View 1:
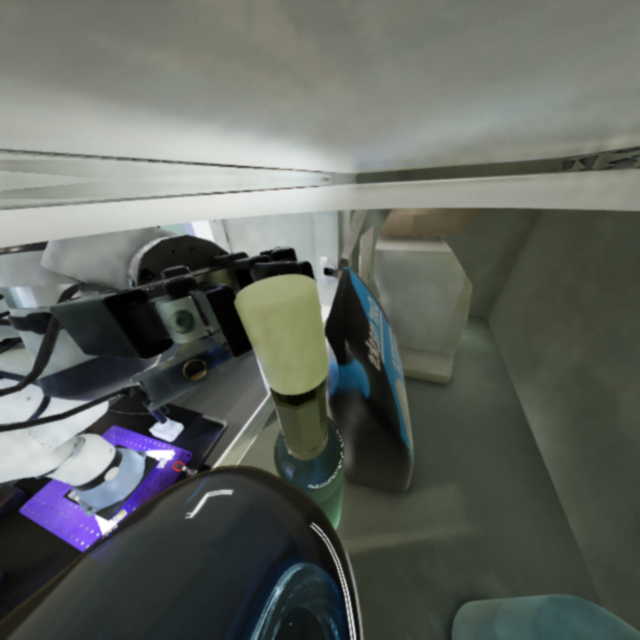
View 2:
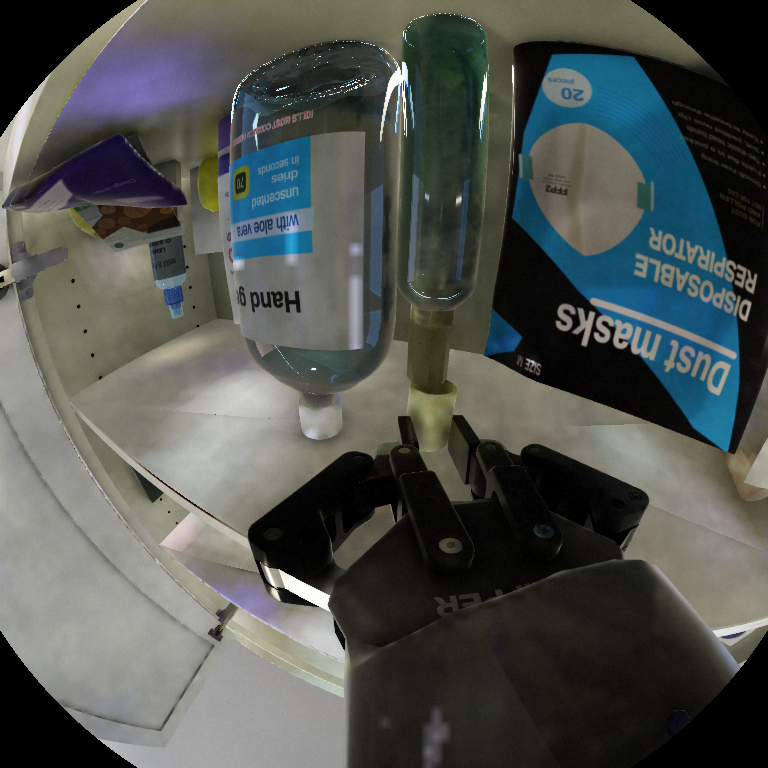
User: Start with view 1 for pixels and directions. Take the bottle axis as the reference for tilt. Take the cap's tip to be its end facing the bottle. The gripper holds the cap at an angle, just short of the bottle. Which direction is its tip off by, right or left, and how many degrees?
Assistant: Right, 4 degrees
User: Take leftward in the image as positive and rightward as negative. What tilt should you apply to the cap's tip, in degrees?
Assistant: 4°
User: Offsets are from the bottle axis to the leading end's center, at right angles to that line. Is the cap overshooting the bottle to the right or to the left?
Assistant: right
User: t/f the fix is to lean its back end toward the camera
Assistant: true
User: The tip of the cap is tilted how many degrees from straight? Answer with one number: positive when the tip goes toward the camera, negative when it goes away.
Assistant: +3°
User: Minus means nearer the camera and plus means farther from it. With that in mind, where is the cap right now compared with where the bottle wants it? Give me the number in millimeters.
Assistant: +5 mm
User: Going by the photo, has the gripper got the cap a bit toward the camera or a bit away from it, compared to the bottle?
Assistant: A bit away from the camera, 5 mm.
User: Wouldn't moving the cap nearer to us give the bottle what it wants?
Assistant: Yes
